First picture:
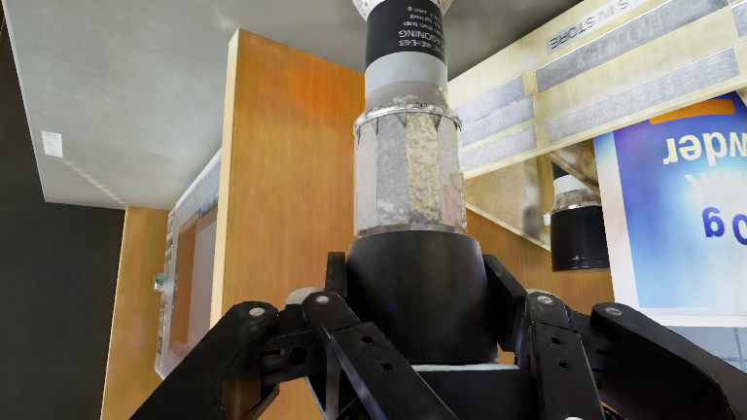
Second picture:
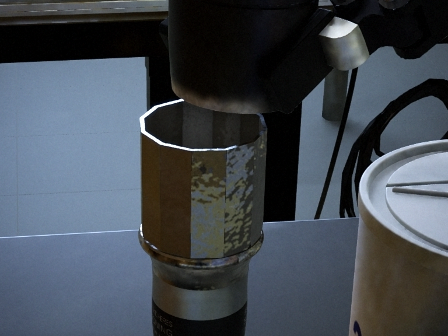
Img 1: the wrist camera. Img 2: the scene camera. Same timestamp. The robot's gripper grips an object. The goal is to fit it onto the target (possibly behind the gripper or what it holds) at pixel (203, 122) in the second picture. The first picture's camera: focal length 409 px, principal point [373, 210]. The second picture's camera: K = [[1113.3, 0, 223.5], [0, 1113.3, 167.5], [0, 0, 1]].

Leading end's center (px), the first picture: [413, 245]
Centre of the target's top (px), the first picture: [409, 234]
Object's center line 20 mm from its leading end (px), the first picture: [414, 296]
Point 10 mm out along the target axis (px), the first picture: [410, 256]
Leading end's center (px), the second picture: [235, 92]
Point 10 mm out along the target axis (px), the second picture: [204, 99]
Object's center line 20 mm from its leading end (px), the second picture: [239, 44]
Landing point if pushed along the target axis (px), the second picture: [234, 109]
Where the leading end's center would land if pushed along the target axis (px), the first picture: [412, 226]
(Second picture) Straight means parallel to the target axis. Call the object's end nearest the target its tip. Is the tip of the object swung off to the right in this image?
No.
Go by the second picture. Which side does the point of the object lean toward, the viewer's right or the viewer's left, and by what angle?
The viewer's left, 2°
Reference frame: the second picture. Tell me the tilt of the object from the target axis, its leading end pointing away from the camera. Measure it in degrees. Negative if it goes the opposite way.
-3
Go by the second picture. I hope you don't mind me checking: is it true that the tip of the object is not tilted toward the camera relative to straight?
No
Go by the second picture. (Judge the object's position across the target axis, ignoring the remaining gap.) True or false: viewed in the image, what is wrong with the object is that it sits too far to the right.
True
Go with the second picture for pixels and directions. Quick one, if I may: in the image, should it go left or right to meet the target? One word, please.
left
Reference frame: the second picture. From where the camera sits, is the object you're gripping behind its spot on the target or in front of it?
Behind
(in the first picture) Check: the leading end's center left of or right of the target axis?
Right
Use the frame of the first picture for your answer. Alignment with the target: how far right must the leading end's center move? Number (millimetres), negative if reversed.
-1
